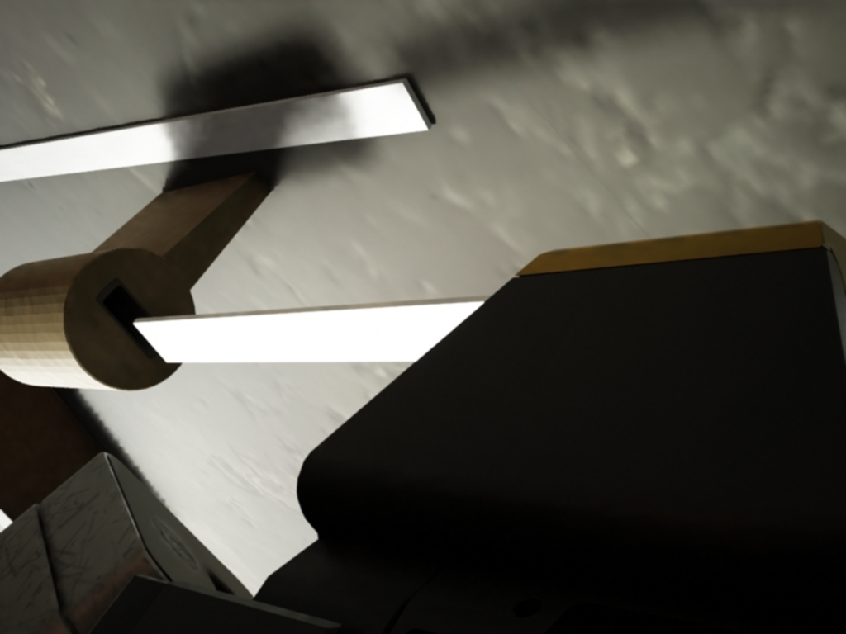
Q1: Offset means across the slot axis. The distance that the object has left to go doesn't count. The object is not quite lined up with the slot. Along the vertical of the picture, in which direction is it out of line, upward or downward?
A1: Downward
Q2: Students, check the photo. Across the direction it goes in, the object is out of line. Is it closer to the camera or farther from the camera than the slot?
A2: Closer
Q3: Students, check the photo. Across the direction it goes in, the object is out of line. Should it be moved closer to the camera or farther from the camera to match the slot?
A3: Farther
